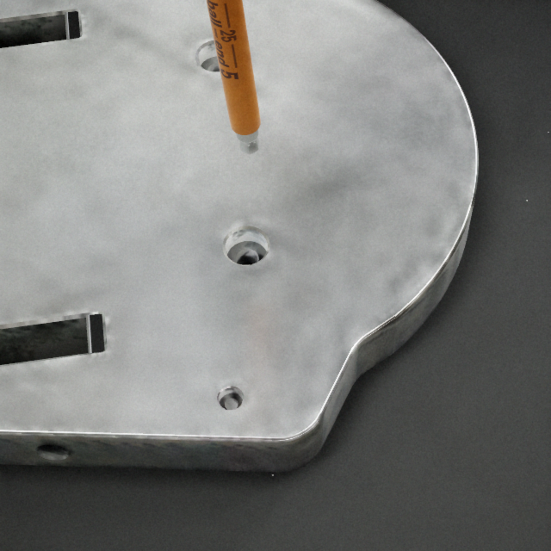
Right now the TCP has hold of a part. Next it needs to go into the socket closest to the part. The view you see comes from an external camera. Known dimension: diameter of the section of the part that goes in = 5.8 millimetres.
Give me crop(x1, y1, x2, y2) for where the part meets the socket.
crop(140, 30, 420, 310)
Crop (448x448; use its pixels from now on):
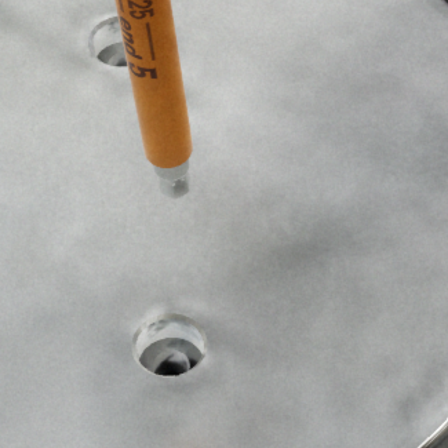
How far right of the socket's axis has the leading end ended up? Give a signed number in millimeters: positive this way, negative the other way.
3.2
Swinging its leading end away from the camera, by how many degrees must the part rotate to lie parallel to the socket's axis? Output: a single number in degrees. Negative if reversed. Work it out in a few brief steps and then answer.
Leading end at (175,188)
30 mm back along its center line: (156,76)
If it were straight, that would be at (165,63)
The difference has a component of 11.9 px towards the camera
At about 5.13 px/mm, that's 11.9 / 5.13 = 2.3 mm
Its top leans asin(2.3 / 30) = 4° that way, so its leading end points away from the camera
So: -4
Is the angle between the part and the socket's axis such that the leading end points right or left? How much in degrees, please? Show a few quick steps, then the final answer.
Leading end at (175,188)
30 mm back along its center line: (156,76)
If it were straight, that would be at (165,63)
The difference has a component of 10.6 px left
At about 6.78 px/mm, that's 10.6 / 6.78 = 1.6 mm
Its top leans asin(1.6 / 30) = 3° that way, so its leading end points right
So: 3 degrees right
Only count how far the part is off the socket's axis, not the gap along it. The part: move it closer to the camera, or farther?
Closer
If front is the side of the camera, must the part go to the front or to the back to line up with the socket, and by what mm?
To the front, 9.4 mm.
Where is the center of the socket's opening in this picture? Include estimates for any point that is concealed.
(169,345)
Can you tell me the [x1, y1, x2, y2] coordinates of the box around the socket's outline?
[135, 316, 203, 374]
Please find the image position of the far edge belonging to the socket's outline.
(167,316)
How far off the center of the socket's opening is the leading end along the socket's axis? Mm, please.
31.0 mm
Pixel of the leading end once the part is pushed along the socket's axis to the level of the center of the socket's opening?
(183,298)
